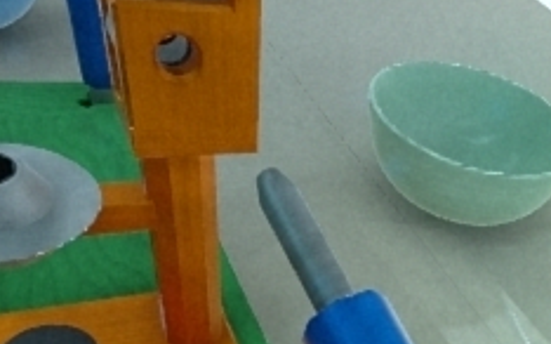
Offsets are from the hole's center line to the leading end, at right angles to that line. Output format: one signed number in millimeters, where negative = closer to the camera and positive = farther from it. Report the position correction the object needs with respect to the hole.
-2.0
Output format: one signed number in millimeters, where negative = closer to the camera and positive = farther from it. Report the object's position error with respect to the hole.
2.0
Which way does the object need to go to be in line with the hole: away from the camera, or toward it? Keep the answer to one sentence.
It needs to go toward the camera.
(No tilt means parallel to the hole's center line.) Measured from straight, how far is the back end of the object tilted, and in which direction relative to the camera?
16°, away from the camera
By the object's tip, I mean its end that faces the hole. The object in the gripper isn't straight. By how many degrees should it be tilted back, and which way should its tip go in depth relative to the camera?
16°, tip away from the camera
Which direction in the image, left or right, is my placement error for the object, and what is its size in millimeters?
Right, 3.5 mm
